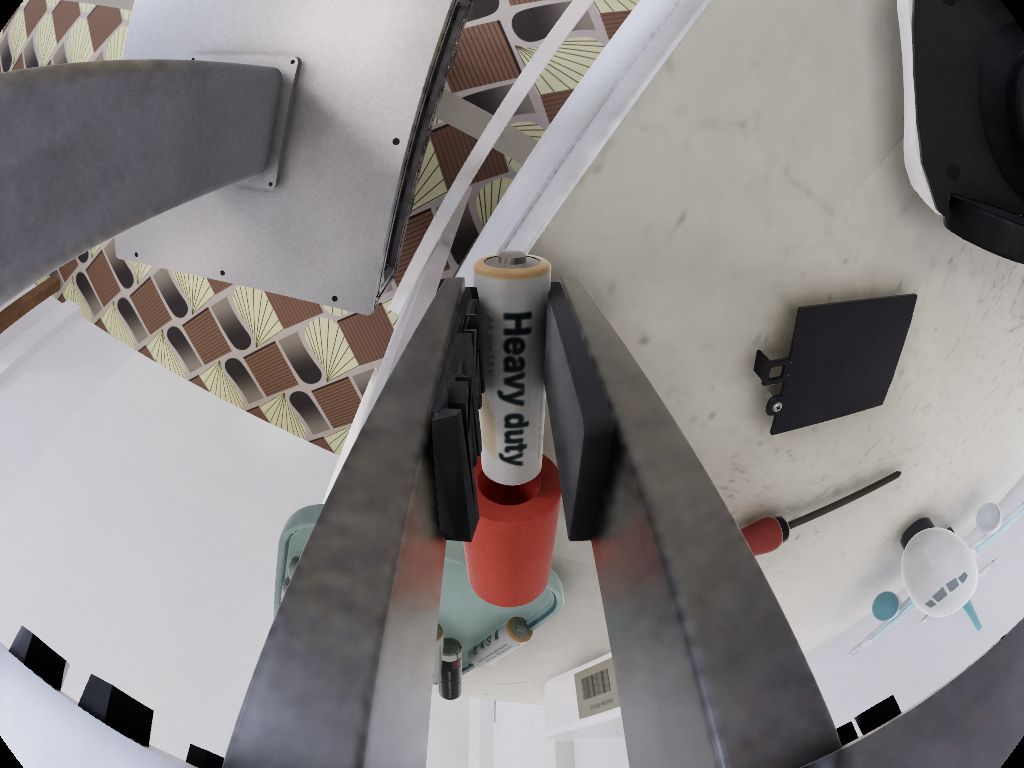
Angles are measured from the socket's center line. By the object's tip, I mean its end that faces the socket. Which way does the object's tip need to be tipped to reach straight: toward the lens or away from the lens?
Away from the lens, by 4°.

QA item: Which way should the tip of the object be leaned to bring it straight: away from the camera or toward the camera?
The tip should be leaned 4° away from the camera.

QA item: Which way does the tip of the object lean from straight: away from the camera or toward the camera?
The tip leans 4° toward the camera.
